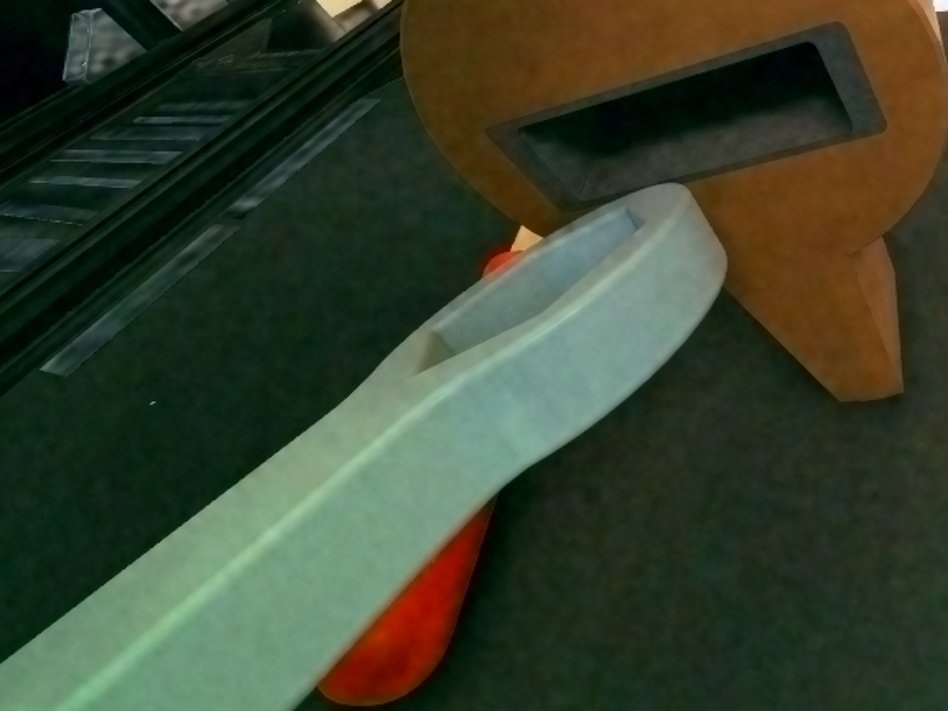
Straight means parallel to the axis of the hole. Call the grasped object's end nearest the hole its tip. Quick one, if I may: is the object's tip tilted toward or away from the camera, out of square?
Away
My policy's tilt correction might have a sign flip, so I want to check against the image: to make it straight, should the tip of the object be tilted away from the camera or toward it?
The tip should be tilted toward the camera.
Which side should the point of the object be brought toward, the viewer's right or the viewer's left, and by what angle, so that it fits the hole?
The viewer's left, 27°
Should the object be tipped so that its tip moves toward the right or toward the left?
Its tip should move toward the left.
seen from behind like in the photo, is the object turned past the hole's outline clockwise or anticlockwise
anticlockwise
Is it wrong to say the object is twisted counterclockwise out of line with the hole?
No
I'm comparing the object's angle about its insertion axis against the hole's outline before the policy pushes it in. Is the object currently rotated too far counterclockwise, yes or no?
Yes.
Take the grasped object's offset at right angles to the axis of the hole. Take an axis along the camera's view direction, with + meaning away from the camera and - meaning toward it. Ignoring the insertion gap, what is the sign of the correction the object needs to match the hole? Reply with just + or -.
-
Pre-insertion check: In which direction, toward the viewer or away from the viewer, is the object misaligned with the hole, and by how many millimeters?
Away from the viewer, 14.1 mm
